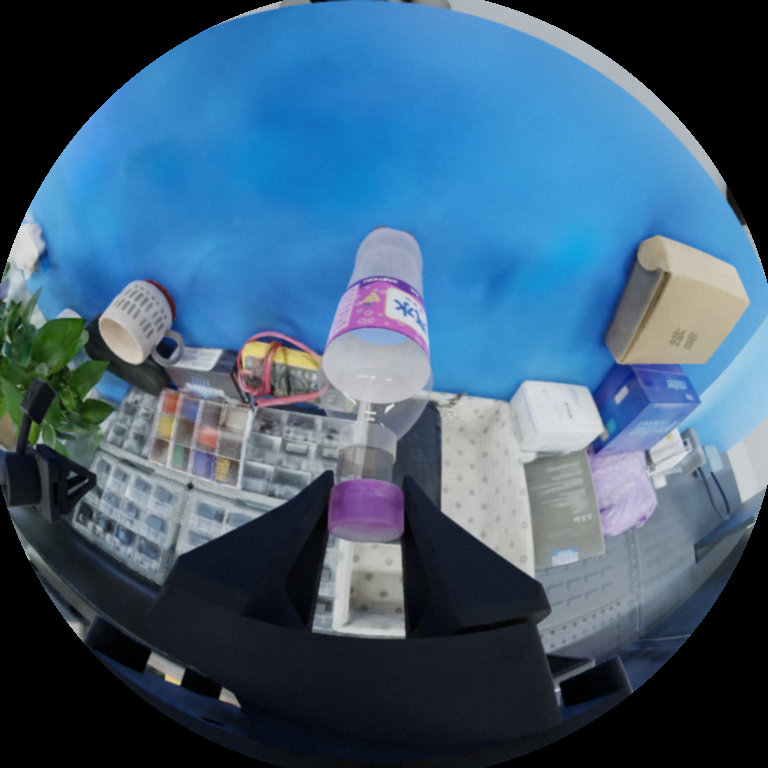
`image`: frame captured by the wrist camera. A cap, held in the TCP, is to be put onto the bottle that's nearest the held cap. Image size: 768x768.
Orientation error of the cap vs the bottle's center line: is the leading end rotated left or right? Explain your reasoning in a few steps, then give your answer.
Leading end at (366, 495)
10 mm back along its center line: (366, 517)
If it were straight, that would be at (364, 518)
The difference has a component of 1.3 px right
At about 2.54 px/mm, that's 1.3 / 2.54 = 0.5 mm
Its back end leans asin(0.5 / 10) = 3° that way, so its leading end points left
So: Left

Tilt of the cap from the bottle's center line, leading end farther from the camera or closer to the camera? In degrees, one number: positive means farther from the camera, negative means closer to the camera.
10

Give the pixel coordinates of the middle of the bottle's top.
(363, 483)

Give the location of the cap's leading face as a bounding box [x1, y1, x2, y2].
[330, 478, 403, 509]

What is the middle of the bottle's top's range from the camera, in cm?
11.7 cm

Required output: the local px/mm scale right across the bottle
2.4

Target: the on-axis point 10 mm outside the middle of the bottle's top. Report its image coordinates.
(361, 506)

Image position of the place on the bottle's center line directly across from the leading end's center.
(362, 495)
